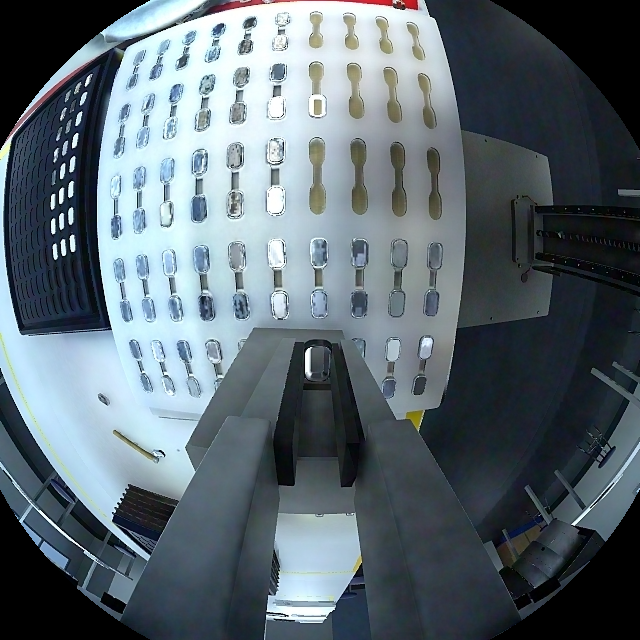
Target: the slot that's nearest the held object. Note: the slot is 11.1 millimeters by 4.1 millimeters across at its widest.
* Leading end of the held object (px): (316, 380)
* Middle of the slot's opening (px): (316, 386)
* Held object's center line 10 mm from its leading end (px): (317, 356)
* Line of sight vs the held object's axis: 47°
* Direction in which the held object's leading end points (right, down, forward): [-0.03, 0.88, 0.48]
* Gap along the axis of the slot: 1.2 mm
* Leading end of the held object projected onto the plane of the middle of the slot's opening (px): (316, 383)
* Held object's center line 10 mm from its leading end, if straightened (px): (317, 353)
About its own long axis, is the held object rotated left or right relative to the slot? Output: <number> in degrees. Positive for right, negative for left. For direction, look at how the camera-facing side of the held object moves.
2
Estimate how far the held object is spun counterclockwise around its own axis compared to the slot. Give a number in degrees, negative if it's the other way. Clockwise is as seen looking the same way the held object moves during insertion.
2
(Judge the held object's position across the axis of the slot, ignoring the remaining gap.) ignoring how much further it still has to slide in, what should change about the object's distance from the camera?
make it closer
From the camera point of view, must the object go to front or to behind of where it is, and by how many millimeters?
To front, 2.2 mm
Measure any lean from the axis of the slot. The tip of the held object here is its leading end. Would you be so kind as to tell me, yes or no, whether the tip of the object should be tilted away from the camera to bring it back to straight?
No
